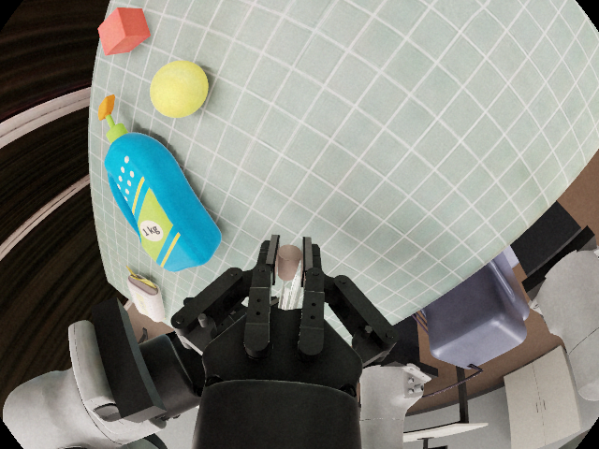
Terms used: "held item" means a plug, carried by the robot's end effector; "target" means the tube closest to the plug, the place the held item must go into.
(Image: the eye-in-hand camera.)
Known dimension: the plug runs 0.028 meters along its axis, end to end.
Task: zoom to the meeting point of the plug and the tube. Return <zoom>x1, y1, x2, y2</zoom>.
<zoom>230, 220, 330, 320</zoom>
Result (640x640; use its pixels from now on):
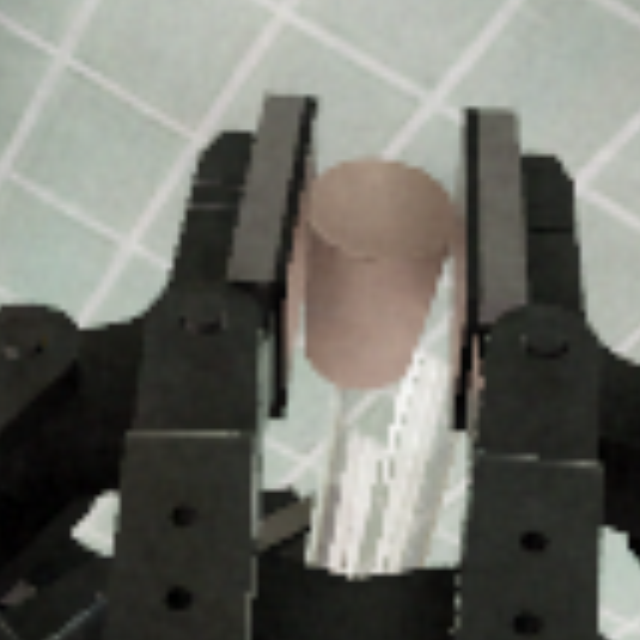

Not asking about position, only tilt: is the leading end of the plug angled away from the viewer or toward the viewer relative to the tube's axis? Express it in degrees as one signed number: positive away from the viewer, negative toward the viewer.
-3

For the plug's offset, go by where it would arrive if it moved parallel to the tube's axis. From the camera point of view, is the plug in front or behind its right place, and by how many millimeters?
Behind, 2.8 mm

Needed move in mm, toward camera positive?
2.8 mm

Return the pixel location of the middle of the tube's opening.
(401, 395)

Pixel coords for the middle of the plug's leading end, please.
(358, 351)

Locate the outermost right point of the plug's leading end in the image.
(414, 361)

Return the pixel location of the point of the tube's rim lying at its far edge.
(410, 350)

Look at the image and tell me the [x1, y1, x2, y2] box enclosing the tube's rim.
[341, 349, 461, 444]

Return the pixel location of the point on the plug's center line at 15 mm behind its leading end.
(370, 275)

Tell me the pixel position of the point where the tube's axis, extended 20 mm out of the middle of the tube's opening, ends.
(421, 302)

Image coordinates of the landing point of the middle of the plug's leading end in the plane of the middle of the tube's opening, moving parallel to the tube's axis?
(355, 370)

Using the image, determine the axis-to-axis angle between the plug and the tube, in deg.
3
